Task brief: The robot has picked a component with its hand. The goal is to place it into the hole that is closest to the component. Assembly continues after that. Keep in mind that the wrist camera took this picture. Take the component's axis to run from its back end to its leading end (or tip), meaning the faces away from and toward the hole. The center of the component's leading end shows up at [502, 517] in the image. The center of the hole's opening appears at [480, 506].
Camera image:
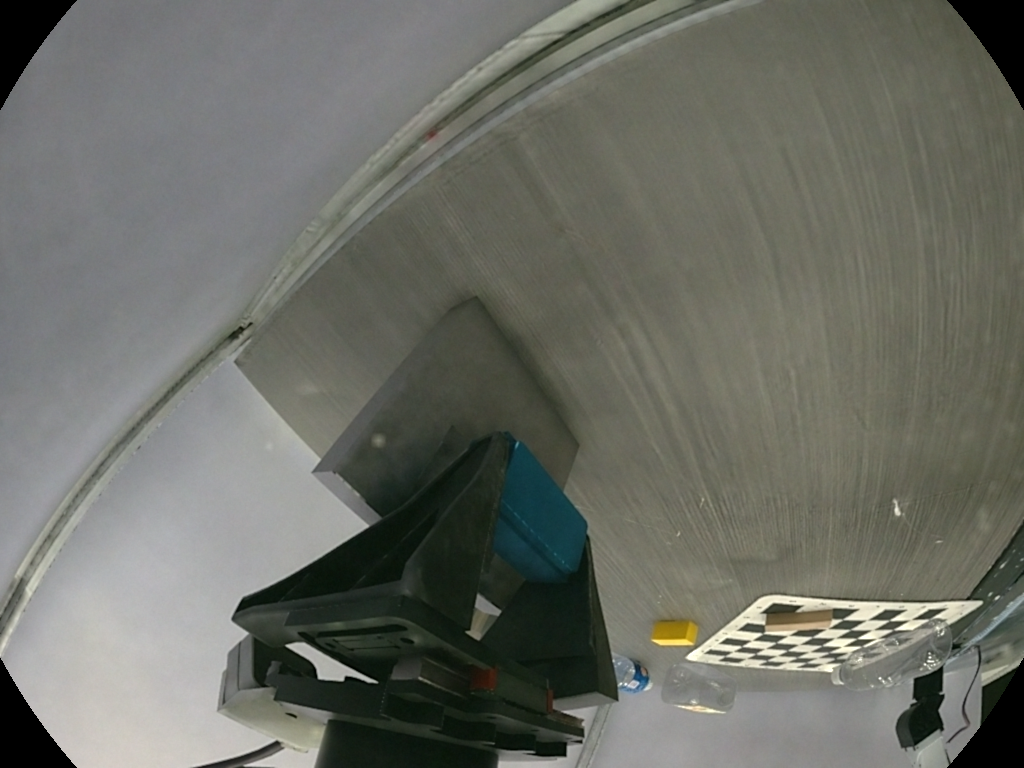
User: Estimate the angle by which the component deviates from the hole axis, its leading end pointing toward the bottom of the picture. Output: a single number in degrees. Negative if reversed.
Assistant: 5
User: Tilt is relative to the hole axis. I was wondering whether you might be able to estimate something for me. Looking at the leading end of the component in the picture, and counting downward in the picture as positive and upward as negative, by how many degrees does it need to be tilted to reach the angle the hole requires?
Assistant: -5°
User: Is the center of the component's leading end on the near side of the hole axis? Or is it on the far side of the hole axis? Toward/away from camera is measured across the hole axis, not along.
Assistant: Far side
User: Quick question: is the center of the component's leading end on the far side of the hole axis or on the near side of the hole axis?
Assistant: Far side
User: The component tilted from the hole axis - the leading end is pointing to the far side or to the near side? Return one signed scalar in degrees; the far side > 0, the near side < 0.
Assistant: -2
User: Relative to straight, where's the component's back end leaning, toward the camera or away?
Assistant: It's leaning away from the camera.
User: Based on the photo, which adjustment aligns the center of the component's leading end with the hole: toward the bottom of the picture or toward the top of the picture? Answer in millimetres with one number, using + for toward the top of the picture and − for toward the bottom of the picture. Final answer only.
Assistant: 5
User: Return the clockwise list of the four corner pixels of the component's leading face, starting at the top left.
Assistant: [471, 439], [549, 526], [531, 583], [439, 502]
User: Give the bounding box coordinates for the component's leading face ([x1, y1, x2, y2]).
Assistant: [439, 439, 549, 583]
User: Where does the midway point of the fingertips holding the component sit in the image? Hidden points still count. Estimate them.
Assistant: [521, 499]
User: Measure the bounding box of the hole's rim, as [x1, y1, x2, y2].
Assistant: [409, 424, 533, 577]
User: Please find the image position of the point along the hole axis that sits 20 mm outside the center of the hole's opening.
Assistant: [516, 506]
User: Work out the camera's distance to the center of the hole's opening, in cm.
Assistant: 17.6 cm
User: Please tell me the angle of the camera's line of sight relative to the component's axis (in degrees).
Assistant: 51
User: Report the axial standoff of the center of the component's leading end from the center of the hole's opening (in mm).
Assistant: 10
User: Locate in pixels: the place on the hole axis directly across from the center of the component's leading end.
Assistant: [497, 506]
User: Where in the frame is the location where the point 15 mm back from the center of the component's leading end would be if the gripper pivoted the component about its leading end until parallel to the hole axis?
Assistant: [531, 517]
